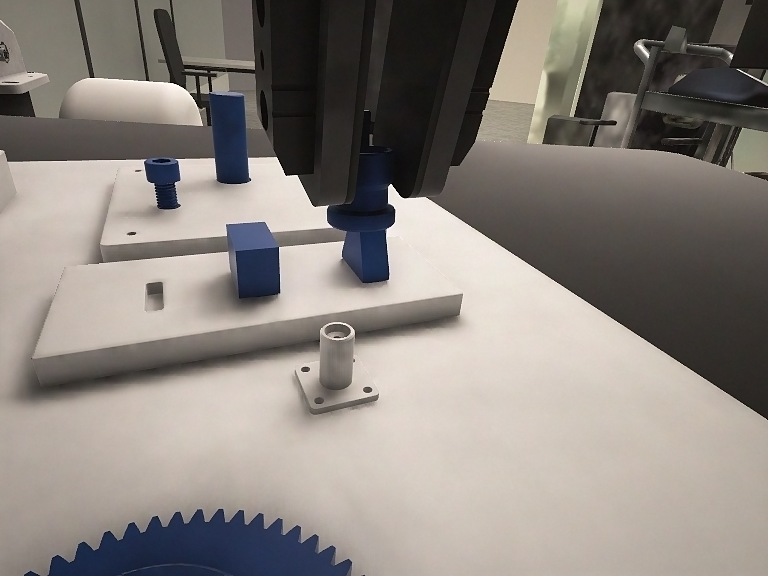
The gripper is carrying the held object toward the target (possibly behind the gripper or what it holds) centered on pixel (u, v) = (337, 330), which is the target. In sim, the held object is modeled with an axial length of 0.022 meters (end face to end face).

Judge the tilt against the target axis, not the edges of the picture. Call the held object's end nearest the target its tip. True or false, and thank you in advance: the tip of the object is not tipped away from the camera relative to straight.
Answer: True

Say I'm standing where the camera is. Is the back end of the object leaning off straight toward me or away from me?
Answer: Away

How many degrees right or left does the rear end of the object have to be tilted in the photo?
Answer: 3° right.

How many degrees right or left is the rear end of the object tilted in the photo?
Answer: 3° left.

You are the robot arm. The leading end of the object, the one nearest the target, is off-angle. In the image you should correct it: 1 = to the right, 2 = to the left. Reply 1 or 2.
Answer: 2

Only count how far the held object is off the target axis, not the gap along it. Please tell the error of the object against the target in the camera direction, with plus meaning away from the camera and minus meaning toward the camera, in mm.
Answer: +1 mm

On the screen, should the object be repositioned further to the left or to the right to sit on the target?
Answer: It should be repositioned further to the left.
